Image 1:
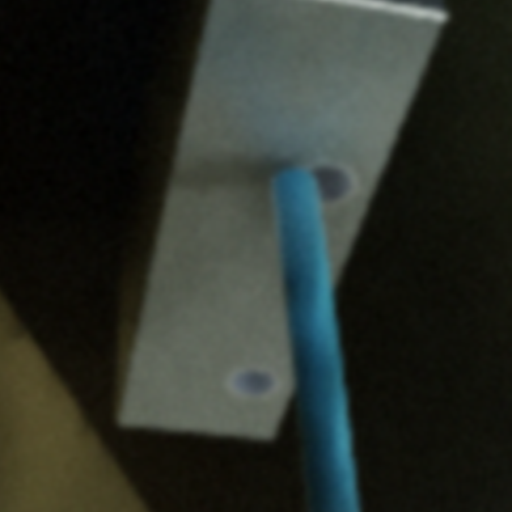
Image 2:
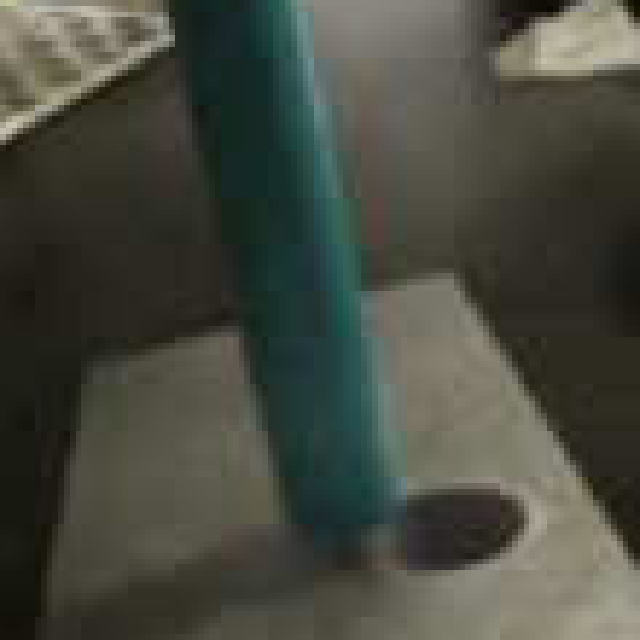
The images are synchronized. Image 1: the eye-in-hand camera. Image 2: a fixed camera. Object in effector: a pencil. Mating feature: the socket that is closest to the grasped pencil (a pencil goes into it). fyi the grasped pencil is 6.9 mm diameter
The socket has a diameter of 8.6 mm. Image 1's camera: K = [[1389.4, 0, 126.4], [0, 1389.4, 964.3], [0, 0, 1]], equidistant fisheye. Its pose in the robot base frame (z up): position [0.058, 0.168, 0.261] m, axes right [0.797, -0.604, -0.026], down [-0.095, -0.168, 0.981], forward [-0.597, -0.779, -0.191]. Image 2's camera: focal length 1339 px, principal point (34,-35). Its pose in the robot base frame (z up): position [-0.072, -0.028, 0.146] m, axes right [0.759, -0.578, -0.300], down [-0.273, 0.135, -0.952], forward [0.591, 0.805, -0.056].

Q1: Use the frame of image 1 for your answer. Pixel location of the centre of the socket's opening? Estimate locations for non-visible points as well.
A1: (324,184)

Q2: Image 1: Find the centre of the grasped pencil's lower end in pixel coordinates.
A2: (293,178)

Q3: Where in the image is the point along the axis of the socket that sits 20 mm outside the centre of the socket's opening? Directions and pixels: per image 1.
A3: (330,279)

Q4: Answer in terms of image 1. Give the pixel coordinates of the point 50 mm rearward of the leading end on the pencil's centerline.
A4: (326,457)

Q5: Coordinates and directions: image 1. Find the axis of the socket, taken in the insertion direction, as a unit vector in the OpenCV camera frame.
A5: [0.03, -0.98, 0.19]

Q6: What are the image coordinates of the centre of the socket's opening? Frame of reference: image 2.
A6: (447,527)

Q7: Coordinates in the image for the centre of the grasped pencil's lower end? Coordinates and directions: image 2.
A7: (342,512)

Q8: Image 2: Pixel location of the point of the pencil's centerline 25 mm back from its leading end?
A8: (250,94)

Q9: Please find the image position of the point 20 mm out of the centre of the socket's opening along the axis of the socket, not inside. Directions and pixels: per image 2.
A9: (343,184)

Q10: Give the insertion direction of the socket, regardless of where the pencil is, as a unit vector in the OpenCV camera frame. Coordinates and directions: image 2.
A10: [0.30, 0.95, 0.06]

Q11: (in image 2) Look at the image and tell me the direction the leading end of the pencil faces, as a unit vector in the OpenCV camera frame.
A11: [0.23, 0.96, 0.14]

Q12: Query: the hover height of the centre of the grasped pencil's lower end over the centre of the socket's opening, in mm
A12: 1.3 mm

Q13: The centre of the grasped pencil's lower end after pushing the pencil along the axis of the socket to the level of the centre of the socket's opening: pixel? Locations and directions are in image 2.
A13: (348,534)

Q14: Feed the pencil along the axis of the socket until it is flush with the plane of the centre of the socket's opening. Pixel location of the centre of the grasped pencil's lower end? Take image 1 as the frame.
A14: (293,172)

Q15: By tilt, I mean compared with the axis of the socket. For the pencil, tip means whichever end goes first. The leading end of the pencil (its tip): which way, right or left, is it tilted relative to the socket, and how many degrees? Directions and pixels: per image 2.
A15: Left, 5°

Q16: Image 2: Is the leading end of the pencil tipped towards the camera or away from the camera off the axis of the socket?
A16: away

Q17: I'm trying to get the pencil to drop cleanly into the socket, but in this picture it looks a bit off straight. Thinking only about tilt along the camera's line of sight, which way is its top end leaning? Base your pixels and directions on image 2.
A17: Toward the camera

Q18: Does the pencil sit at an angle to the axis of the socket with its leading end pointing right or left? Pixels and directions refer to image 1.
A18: left

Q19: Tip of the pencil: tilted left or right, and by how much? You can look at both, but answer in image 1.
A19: Left by 3°
